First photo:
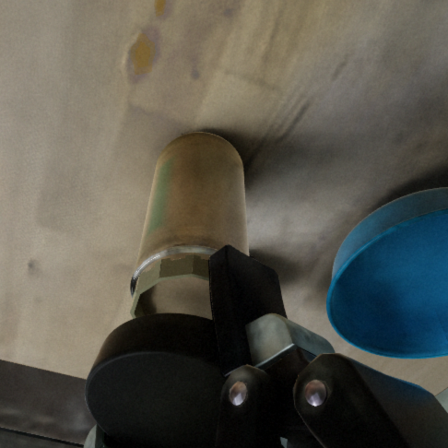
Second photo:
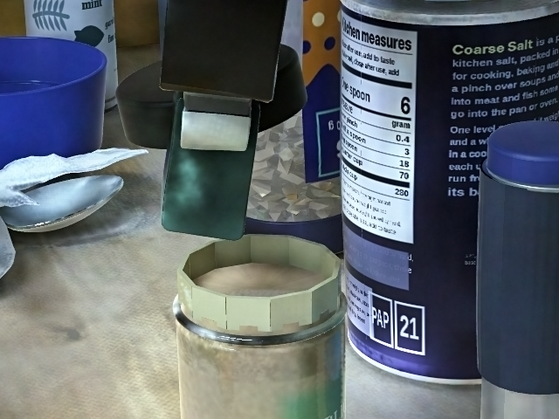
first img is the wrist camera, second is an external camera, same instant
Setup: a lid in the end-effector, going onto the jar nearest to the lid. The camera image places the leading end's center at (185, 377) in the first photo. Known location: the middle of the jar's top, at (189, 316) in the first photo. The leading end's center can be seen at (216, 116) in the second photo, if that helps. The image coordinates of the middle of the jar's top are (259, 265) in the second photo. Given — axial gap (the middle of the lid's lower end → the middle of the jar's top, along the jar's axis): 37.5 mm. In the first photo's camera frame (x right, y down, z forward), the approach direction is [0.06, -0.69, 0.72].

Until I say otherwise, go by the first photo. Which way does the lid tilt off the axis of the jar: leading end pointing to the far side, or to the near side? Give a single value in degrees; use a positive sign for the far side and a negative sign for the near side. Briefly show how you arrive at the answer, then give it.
Leading end at (185, 377)
10 mm back along its center line: (178, 407)
If it were straight, that would be at (183, 410)
The difference has a component of 2.0 px to the near side
At about 1.88 px/mm, that's 2.0 / 1.88 = 1.1 mm
Its tail end leans asin(1.1 / 10) = 6° that way, so its leading end points to the far side
Answer: 6
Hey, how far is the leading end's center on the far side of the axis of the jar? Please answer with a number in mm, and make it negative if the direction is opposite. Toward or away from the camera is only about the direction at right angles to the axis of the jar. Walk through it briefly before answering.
The first photo: leading end at (185, 377), jar at (189, 316)
The second photo: leading end at (216, 116), jar at (259, 265)
Let g be the gap along the axis, d the offset away from the first photo's camera, and s the offset to the right in the first photo
s ≈ 0.0 mm
In the first photo it looks 17.2 mm out along the axis: 0.77 g + 0.64 d = 17.2
In the second photo it looks 40.2 mm out along the axis: 0.92 g - 0.33 d + 0.24 s = 40.2
Solving: g = 37.3 mm, d = -17.9 mm
Answer: -17.9
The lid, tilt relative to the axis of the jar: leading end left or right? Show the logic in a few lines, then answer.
Leading end at (185, 377)
10 mm back along its center line: (178, 407)
If it were straight, that would be at (183, 410)
The difference has a component of 5.5 px left
At about 3.76 px/mm, that's 5.5 / 3.76 = 1.5 mm
Its tail end leans asin(1.5 / 10) = 9° that way, so its leading end points right
Answer: Right
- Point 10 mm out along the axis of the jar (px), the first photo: (188, 338)
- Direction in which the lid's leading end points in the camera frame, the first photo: [0.20, -0.60, 0.78]
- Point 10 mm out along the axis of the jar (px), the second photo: (258, 230)
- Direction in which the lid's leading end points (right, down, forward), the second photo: [0.19, 0.91, 0.37]
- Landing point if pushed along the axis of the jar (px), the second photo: (220, 244)
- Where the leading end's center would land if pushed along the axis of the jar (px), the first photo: (191, 282)
